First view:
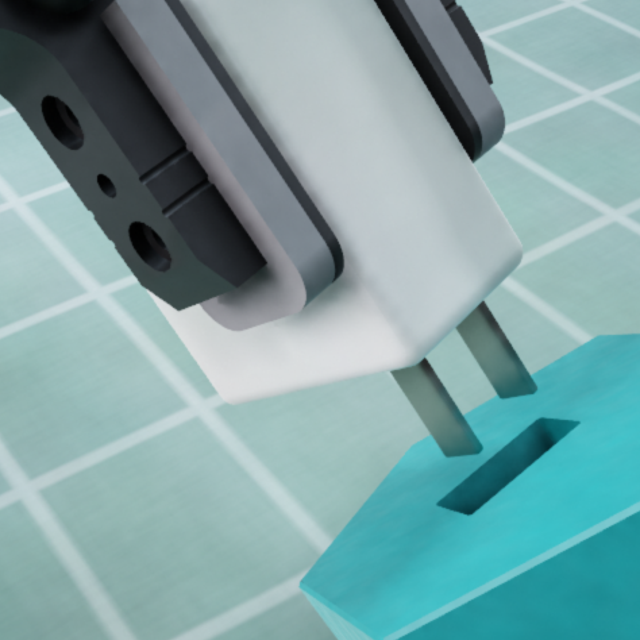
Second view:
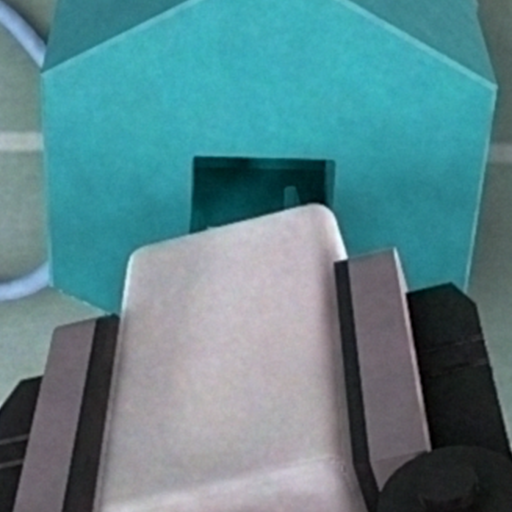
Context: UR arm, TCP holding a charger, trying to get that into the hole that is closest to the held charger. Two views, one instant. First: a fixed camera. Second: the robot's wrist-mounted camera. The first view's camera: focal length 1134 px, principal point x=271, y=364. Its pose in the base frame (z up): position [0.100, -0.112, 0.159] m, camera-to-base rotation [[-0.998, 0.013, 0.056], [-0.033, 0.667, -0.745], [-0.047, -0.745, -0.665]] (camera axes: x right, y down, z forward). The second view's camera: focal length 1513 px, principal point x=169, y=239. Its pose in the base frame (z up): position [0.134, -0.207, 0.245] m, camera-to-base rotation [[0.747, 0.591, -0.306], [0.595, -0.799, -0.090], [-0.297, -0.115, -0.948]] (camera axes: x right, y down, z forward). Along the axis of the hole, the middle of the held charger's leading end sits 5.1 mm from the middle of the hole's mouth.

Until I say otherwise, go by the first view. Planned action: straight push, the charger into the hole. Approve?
No. Swing the charger's tail end 3° to the far side, pivoting on its leading end. Roll it 19° clockwise, as seen from its tail end. Then guide it straight in.
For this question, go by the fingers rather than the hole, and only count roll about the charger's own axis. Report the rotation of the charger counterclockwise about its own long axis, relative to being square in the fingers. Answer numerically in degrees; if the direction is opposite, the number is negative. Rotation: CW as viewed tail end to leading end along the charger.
1
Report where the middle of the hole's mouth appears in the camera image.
x=506, y=464
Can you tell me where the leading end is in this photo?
x=493, y=423
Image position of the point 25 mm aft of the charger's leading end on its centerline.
x=390, y=262
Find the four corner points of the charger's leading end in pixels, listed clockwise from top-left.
x=506, y=394, x=540, y=388, x=479, y=455, x=445, y=459
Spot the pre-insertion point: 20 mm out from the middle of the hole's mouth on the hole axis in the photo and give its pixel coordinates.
x=419, y=338
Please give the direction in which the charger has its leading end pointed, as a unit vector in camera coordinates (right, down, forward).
[0.55, 0.81, 0.21]
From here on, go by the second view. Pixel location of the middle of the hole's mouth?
x=262, y=193
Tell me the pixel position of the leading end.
x=248, y=217
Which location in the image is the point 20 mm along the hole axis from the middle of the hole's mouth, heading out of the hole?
x=264, y=281
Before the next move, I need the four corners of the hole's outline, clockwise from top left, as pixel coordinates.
x=191, y=155, x=336, y=159, x=330, y=230, x=190, y=226
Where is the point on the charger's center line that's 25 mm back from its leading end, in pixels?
x=247, y=325
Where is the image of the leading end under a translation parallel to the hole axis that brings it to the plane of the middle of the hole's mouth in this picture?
x=248, y=196
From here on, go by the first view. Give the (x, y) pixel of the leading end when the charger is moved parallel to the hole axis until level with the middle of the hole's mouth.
x=515, y=455
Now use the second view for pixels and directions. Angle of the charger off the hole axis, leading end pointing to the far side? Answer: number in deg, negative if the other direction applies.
3
